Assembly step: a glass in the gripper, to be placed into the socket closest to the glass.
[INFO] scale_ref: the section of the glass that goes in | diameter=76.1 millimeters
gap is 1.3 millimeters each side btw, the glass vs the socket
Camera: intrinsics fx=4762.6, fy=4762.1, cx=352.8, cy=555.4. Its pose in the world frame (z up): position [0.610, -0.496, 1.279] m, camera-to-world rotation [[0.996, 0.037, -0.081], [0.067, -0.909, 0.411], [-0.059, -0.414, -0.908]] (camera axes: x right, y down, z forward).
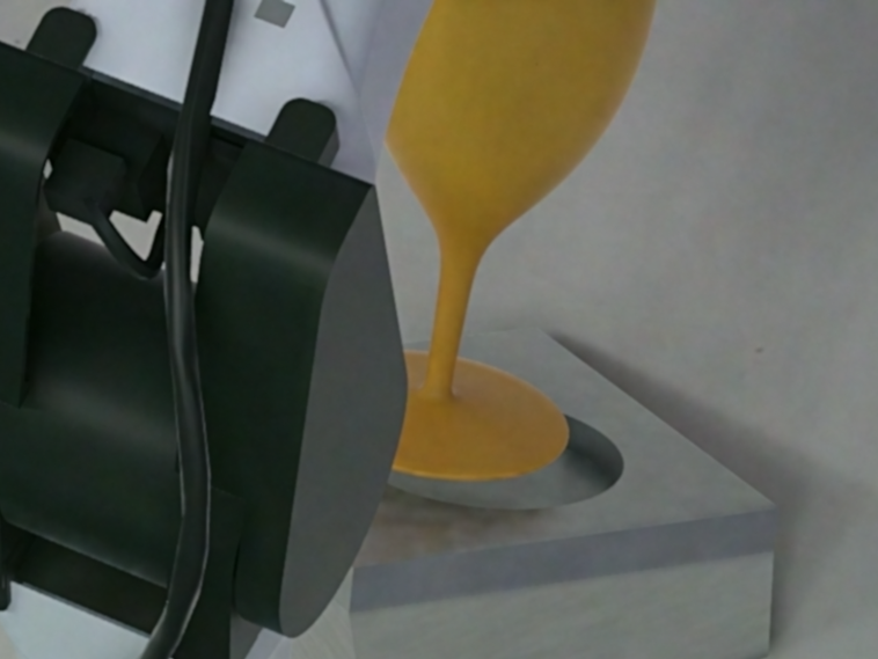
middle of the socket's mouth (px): [483, 450]
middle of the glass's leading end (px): [432, 417]
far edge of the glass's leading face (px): [439, 359]
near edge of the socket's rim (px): [478, 507]
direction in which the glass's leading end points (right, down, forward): [-0.14, 0.87, 0.46]
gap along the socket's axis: 10.9 mm
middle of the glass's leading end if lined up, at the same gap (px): [487, 414]
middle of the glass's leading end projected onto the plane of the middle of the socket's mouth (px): [428, 453]
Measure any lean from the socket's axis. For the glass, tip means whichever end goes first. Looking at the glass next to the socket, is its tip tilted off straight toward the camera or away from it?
Its tip is tilted off away from the camera.
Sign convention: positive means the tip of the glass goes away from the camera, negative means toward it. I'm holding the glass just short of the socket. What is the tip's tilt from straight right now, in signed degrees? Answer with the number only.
3
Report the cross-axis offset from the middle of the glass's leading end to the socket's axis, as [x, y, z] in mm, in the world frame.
[15.0, 3.9, -5.3]
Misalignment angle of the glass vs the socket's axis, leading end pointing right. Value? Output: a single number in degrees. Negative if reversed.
-3
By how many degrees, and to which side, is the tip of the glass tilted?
3° to the left
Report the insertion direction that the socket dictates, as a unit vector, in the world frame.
[-0.09, -0.66, -0.75]
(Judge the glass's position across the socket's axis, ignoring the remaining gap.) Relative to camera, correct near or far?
Far
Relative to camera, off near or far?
Near
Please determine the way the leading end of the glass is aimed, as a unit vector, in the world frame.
[-0.15, -0.61, -0.78]
